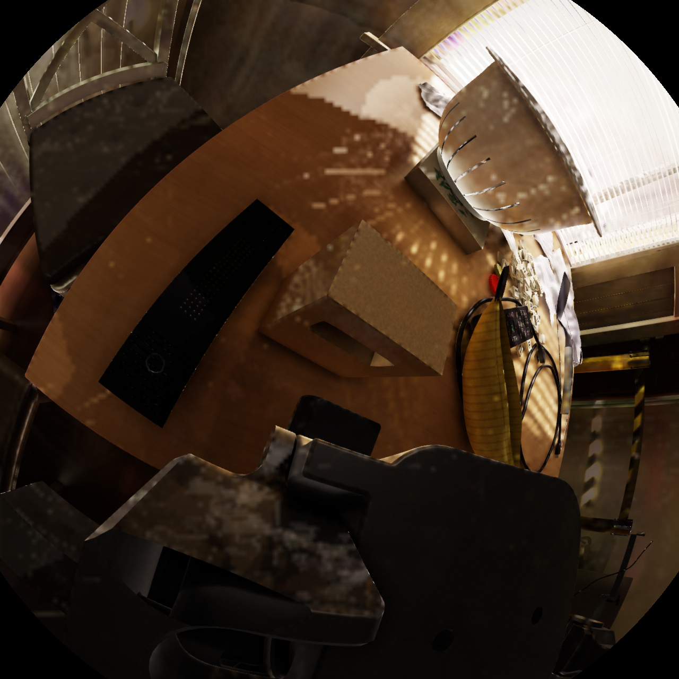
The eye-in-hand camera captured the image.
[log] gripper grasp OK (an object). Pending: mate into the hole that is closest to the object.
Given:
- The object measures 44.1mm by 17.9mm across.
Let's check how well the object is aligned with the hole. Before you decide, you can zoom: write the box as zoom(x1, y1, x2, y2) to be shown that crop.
zoom(270, 240, 490, 460)
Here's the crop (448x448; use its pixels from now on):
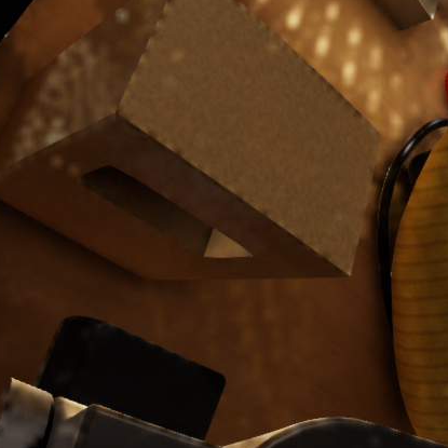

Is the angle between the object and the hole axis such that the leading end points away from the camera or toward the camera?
toward

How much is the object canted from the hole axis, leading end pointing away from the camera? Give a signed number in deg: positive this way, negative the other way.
-3

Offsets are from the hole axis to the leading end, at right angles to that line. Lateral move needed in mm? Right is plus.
-7 mm

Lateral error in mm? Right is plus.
7 mm

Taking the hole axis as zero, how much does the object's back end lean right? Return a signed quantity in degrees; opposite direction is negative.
-1

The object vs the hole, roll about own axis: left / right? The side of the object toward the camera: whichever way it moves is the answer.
right

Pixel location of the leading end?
[149, 344]

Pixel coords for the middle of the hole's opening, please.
[165, 217]

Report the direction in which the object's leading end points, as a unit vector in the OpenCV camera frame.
[0.36, -0.89, 0.29]

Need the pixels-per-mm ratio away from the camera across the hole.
1.3

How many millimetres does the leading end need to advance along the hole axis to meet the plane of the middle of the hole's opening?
32 mm

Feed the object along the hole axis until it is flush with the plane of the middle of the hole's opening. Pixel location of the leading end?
[192, 227]
